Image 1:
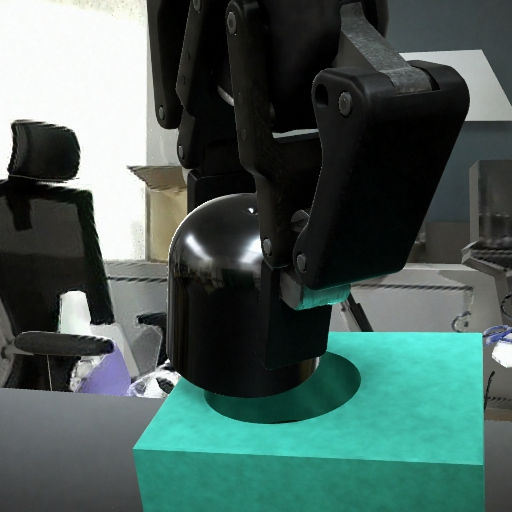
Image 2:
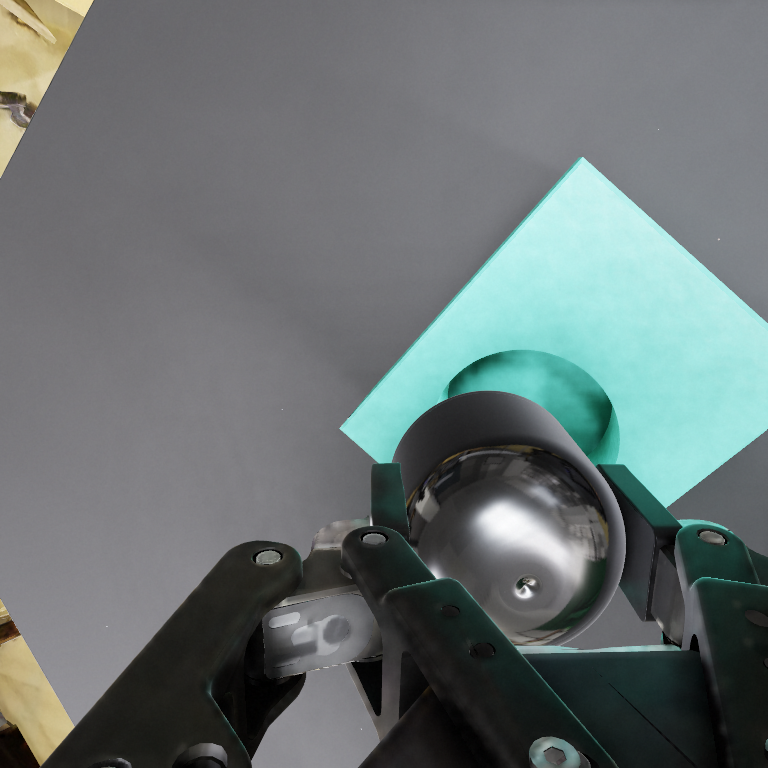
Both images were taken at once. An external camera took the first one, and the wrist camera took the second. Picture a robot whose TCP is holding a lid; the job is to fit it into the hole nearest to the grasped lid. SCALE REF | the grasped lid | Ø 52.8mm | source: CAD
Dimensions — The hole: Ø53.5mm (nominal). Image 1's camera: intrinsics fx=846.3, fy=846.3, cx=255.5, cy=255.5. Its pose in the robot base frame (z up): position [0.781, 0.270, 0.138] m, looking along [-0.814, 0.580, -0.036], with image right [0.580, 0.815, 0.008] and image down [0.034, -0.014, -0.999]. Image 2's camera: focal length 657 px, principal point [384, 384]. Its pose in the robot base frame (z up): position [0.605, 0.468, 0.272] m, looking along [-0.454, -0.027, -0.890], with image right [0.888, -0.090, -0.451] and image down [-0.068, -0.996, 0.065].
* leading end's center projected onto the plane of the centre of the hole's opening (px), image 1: [247, 379]
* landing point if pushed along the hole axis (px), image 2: [487, 461]
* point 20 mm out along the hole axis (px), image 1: [276, 329]
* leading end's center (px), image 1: [243, 346]
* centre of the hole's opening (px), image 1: [281, 382]
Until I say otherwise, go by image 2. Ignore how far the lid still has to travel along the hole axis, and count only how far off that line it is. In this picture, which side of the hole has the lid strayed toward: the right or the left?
It has strayed toward the left.
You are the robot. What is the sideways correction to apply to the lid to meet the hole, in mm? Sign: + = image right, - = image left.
+8 mm
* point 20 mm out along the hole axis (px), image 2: [517, 468]
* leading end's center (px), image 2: [483, 480]
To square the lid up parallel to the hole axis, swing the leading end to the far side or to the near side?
near side
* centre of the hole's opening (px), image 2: [522, 438]
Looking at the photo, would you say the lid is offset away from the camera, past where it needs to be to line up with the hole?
Yes
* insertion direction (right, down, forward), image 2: [0.25, -0.31, 0.92]
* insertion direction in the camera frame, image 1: [0.11, 0.94, 0.33]
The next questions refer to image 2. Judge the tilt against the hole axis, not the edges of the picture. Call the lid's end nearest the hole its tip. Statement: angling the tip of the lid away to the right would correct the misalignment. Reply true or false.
true
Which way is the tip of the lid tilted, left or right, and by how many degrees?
Left, 15 degrees
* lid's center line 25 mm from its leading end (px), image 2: [500, 522]
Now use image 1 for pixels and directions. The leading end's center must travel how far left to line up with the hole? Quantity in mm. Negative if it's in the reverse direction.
-11
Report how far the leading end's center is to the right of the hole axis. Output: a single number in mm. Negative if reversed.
-11
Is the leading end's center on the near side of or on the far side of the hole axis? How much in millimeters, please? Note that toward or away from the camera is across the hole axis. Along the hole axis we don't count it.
far side, 5 mm
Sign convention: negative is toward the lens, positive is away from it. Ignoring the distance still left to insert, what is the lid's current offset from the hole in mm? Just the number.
5
